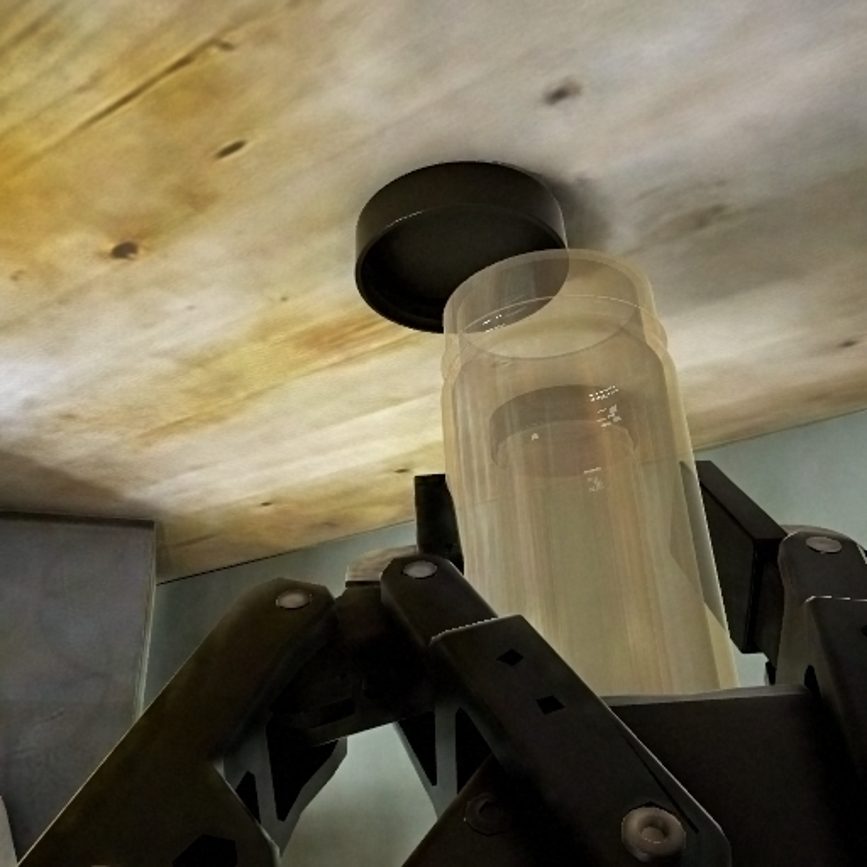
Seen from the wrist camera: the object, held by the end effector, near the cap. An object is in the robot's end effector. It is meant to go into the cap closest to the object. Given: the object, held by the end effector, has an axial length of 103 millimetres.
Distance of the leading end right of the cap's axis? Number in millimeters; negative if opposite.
18
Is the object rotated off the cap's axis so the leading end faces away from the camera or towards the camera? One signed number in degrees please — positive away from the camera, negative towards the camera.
-1
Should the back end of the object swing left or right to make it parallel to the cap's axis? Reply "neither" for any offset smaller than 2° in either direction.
neither
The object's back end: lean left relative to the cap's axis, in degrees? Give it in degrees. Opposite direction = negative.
-1
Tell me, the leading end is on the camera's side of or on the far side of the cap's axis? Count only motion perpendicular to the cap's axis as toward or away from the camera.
Camera's side
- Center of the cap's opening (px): [461, 277]
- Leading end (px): [546, 312]
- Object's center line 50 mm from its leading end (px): [575, 535]
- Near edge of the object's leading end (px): [545, 249]
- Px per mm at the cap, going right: 4.3
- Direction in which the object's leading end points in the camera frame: [-0.05, -0.91, 0.41]
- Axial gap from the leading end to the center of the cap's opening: 15 mm
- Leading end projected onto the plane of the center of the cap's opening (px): [539, 255]
